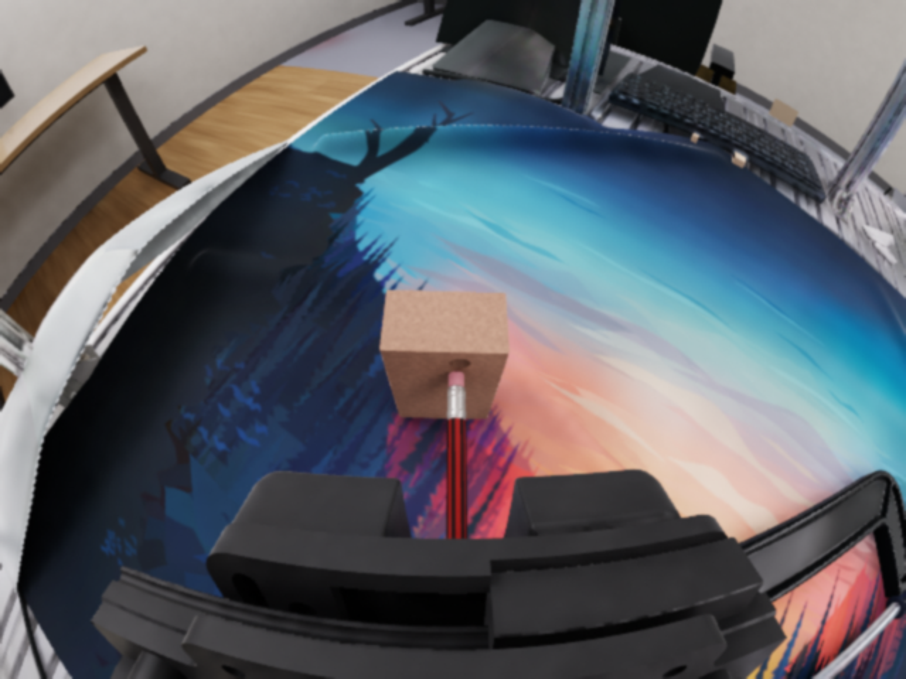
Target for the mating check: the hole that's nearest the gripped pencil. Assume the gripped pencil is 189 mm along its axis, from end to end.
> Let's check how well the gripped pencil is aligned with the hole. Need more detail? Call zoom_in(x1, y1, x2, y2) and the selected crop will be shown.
zoom_in(400, 340, 550, 490)
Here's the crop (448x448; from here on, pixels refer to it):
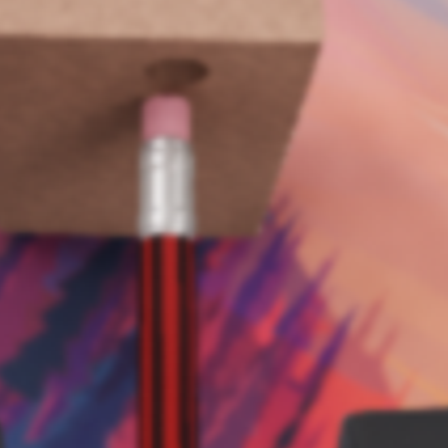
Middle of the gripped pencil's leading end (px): (166, 102)
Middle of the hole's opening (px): (177, 71)
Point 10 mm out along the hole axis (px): (176, 135)
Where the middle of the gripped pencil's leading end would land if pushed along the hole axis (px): (166, 96)
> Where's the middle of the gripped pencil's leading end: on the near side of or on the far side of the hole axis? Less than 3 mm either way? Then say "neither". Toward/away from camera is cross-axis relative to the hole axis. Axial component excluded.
Far side
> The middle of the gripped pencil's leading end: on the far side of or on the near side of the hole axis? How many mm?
Far side, 9 mm
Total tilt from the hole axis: 1 degree
